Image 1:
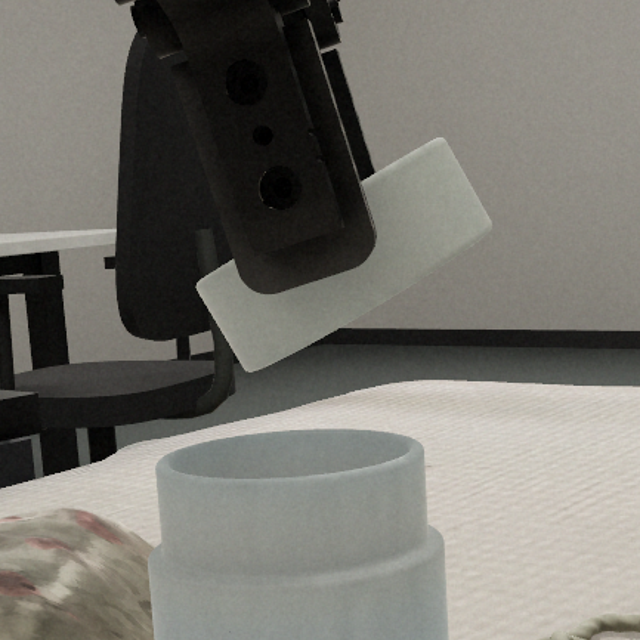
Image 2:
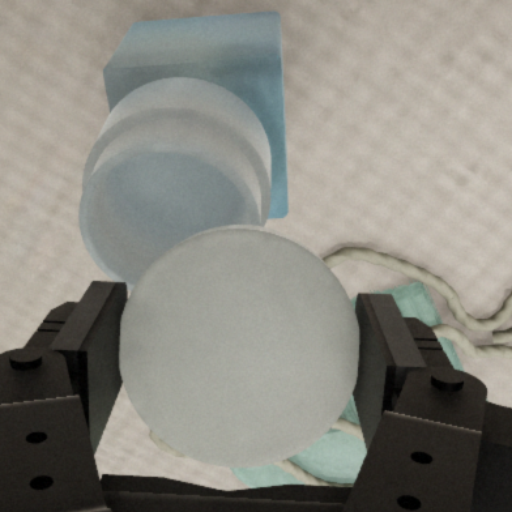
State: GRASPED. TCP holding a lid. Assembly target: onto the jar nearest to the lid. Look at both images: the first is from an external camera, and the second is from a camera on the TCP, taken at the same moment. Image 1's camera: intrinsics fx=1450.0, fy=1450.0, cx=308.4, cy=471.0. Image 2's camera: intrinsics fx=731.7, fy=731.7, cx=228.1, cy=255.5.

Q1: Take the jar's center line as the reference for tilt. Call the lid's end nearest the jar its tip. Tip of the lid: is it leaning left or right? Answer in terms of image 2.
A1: Right.
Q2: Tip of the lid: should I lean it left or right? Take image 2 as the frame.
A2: Left.
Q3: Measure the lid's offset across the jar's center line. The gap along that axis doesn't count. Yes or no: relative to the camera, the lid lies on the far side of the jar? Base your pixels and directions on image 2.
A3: Yes
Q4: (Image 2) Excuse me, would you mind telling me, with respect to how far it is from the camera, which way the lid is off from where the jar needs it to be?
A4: Too far from the camera
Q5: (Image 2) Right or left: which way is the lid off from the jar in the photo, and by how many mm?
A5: Right, 20.4 mm
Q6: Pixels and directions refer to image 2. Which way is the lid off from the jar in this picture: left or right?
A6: right
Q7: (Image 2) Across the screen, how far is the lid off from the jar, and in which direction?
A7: 20.4 mm to the right
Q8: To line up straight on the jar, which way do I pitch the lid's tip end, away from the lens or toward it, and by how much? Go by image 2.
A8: Toward the lens, 27°
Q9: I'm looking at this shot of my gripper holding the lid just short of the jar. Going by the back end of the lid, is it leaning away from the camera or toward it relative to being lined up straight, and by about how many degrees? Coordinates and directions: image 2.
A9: Toward the camera, 27°
